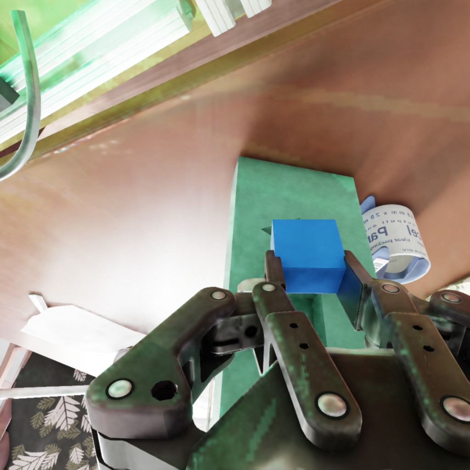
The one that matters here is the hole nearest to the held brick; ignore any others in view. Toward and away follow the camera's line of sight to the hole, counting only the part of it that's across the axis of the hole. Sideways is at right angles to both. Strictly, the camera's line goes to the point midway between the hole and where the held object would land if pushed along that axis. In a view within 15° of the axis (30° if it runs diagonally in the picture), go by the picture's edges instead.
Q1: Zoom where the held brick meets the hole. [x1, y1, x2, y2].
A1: [200, 180, 410, 390]
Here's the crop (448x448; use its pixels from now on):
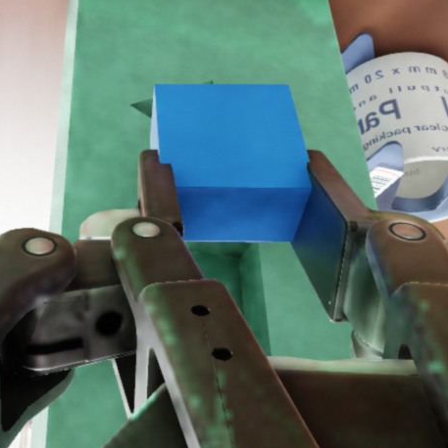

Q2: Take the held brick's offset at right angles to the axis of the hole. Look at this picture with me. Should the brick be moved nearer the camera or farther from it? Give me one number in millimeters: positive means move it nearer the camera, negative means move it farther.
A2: +10.1 mm

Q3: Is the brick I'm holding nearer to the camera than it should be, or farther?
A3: It's farther than it should be.

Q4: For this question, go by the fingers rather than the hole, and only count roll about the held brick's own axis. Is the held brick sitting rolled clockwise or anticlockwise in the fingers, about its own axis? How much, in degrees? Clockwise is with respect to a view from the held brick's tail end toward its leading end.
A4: Clockwise, 0.2 degrees

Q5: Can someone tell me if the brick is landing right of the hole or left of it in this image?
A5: It's landing left of it.

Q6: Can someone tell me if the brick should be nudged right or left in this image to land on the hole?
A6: It should be nudged right.

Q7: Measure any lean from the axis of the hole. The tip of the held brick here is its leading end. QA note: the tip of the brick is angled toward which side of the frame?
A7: Right

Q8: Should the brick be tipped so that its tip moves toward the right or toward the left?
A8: Its tip should move toward the left.

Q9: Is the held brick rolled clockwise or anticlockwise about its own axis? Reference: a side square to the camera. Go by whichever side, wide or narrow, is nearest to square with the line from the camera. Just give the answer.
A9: Anticlockwise
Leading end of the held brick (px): (216, 198)
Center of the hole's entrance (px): (196, 287)
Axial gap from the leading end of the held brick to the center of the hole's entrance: 22.6 mm
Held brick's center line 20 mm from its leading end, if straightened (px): (247, 153)
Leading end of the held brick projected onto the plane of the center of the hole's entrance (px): (188, 241)
